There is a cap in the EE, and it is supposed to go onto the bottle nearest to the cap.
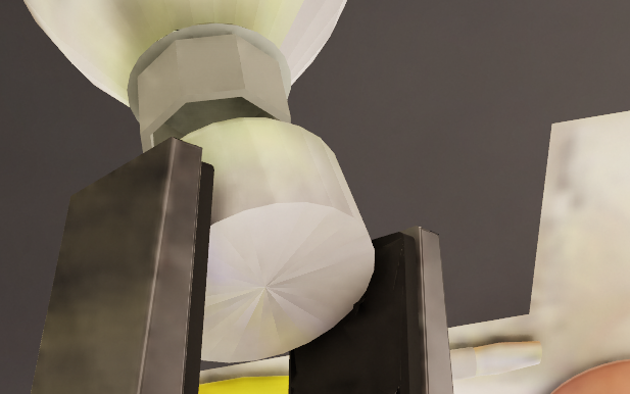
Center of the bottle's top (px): (216,148)
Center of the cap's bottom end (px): (232,192)
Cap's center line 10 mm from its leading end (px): (251,248)
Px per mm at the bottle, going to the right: 6.8
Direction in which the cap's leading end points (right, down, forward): [-0.25, -0.57, 0.78]
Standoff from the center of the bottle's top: 14 mm
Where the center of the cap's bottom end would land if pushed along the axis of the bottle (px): (221,120)

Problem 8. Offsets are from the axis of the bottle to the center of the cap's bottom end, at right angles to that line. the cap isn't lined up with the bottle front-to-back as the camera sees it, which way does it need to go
back, away from the camera

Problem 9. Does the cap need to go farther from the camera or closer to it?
Farther from the camera, by 5 mm.

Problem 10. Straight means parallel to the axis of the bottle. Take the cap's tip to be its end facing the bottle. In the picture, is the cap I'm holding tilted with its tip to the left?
Yes

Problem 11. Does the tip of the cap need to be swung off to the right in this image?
Yes.

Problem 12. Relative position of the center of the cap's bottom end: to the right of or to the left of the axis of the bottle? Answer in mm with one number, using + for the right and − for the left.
1

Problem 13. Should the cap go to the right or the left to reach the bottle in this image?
The left

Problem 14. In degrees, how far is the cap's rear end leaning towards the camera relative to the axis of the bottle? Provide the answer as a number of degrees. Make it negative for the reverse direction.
1.4
